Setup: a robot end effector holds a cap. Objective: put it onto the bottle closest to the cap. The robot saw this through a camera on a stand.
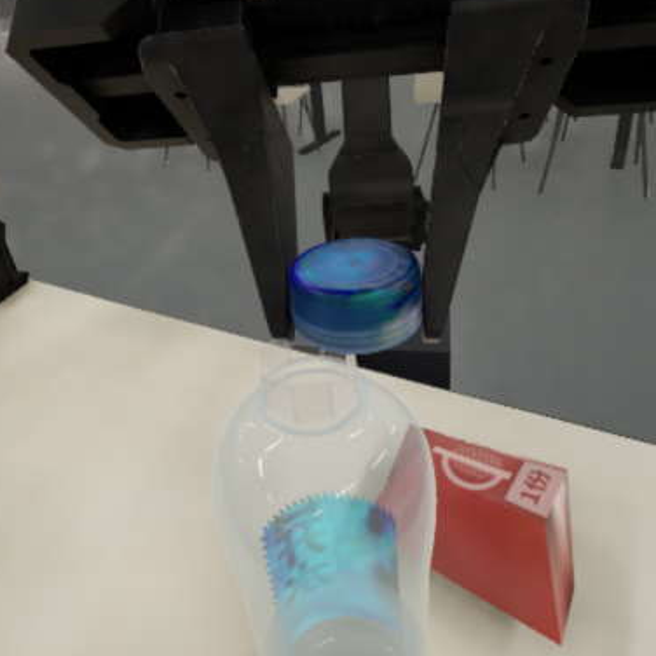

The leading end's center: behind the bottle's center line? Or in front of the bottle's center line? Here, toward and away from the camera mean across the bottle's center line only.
in front
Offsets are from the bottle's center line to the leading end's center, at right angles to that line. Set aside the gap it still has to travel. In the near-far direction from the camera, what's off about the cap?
It's too near the camera.
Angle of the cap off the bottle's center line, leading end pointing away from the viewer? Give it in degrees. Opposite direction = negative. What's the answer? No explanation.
0
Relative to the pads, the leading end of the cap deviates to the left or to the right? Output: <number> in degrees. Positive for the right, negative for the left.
0
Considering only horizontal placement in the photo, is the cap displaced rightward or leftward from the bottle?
It's displaced rightward.
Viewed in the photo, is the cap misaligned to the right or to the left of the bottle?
Right
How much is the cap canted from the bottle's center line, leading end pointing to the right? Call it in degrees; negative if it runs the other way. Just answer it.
0
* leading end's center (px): [356, 316]
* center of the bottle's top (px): [305, 355]
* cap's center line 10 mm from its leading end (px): [354, 282]
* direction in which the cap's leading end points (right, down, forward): [0.12, 0.89, 0.45]
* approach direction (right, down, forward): [0.11, 0.88, 0.46]
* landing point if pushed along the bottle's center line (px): [359, 355]
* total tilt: 1°
